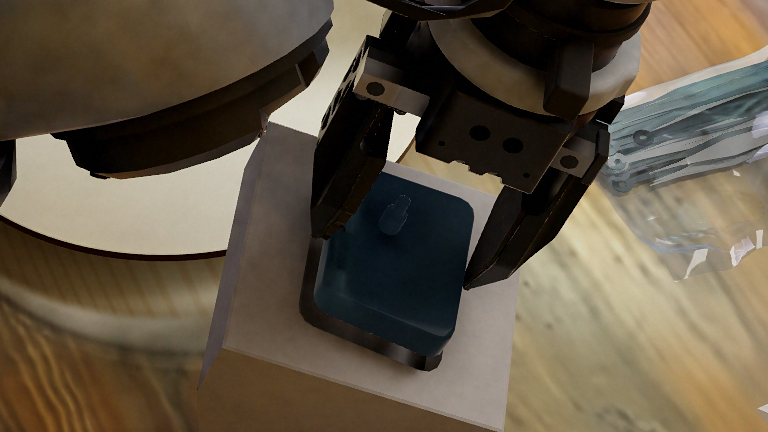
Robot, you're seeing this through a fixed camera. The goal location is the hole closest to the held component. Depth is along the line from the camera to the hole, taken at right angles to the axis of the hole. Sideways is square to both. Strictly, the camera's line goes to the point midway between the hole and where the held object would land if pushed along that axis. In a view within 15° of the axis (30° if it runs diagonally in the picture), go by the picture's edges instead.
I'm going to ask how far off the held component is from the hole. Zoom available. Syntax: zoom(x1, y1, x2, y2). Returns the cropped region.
zoom(210, 72, 570, 432)
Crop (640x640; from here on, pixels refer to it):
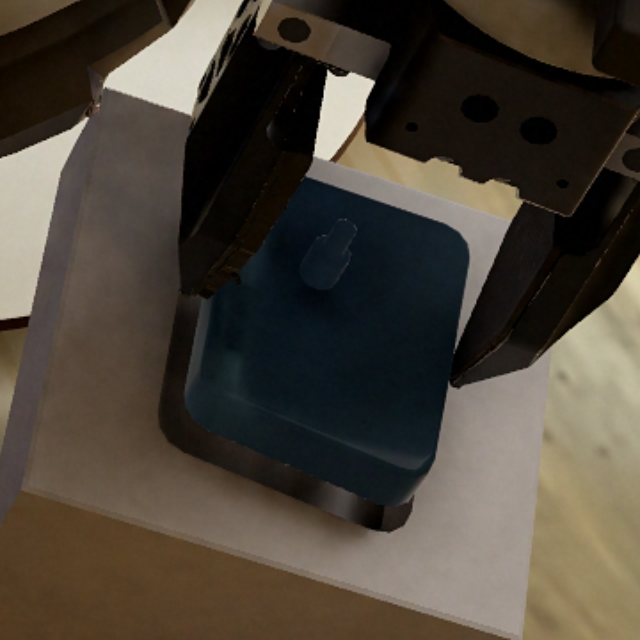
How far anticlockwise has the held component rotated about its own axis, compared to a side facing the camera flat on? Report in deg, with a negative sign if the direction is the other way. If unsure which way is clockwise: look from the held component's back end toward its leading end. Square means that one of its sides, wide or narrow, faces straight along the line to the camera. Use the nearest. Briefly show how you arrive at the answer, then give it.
Across its leading end, its midline runs from [199, 307] to [437, 388]
Square to the camera, that would run from [210, 280] to [427, 416]
So it's rolled about 17° anticlockwise
Final answer: 17
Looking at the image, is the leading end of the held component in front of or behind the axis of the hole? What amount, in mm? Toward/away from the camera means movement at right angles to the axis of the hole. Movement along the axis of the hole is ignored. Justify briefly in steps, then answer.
Leading end at [319, 348], hole at [306, 355]
Gap along the axis ≈ 7.9 mm
Pushed straight in, it lands at [304, 370]
Its miss has a component of 13.8 px toward the viewer
Scale that way ≈ 4.3 px/mm
Offset = 13.8 / 4.3 = 3.2 mm
Final answer: In front, 3.2 mm
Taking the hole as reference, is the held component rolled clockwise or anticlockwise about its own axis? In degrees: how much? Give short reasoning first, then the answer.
Across its leading end, its midline runs from [199, 307] to [437, 388]
Matched to the hole, that would run from [199, 310] to [437, 385]
So it's rolled about 1° clockwise
Final answer: Clockwise, 1 degree
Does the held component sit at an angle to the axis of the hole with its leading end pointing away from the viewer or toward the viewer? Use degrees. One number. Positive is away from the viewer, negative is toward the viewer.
-3
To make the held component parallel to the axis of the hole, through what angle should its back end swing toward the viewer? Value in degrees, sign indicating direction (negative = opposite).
3
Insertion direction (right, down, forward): [-0.34, 0.54, 0.77]
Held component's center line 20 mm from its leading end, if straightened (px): [358, 289]
